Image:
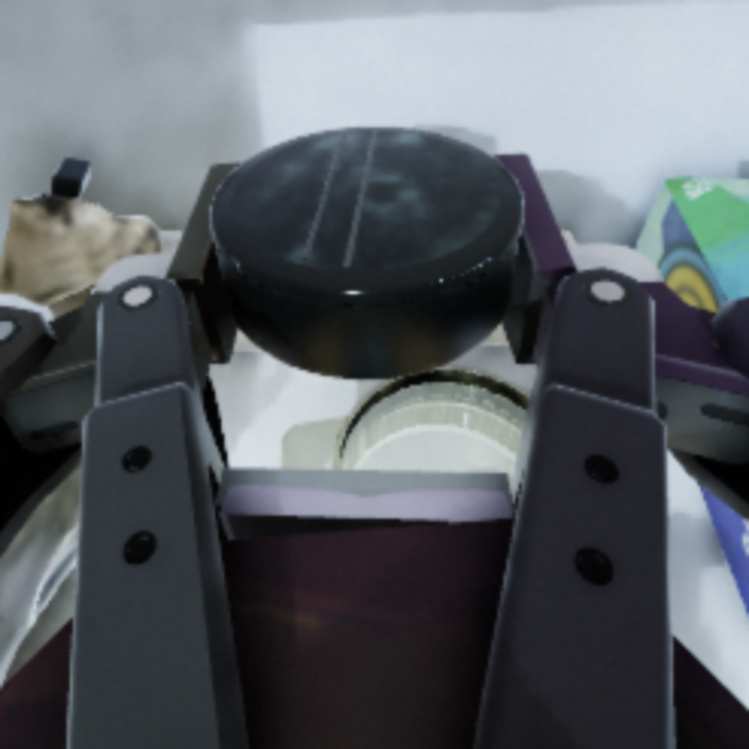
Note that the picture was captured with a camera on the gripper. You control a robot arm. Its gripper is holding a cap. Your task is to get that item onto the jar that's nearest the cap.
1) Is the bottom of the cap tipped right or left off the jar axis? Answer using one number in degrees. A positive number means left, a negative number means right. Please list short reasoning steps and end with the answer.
Bottom at [365, 273]
10 mm back along its center line: [364, 232]
If it were straight, that would be at [365, 236]
The difference has a component of 1.5 px left
At about 5.37 px/mm, that's 1.5 / 5.37 = 0.3 mm
Its rear end leans asin(0.3 / 10) = 2° that way, so its bottom points right
Answer: -2
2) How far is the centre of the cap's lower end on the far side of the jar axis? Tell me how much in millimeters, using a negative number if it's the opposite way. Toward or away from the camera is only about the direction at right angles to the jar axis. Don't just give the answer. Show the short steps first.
Bottom at [365, 273], jar at [459, 472]
Gap along the axis ≈ 24.9 mm
Pushed straight on, it lands at [367, 350]
Its miss has a component of 109.8 px away from the camera
Scale that way ≈ 4.26 px/mm
Offset = 109.8 / 4.26 = 25.8 mm
Answer: +25.8
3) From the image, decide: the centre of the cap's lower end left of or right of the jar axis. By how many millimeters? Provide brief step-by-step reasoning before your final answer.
Bottom at [365, 273], jar at [459, 472]
Gap along the axis ≈ 24.9 mm
Pushed straight on, it lands at [367, 350]
Its miss has a component of 99.7 px left
Scale that way ≈ 4.9 px/mm
Offset = 99.7 / 4.9 = 20.3 mm
Answer: Left, 20.3 mm
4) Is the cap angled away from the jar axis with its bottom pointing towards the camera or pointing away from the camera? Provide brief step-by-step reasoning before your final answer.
Bottom at [365, 273]
10 mm back along its center line: [364, 232]
If it were straight, that would be at [365, 236]
The difference has a component of 4.2 px away from the camera
At about 3.64 px/mm, that's 4.2 / 3.64 = 1.2 mm
Its rear end leans asin(1.2 / 10) = 7° that way, so its bottom points towards the camera
Answer: Towards
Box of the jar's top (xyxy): [330, 364, 599, 623]
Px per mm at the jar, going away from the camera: 5.1
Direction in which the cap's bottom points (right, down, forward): [0.08, 0.81, 0.59]
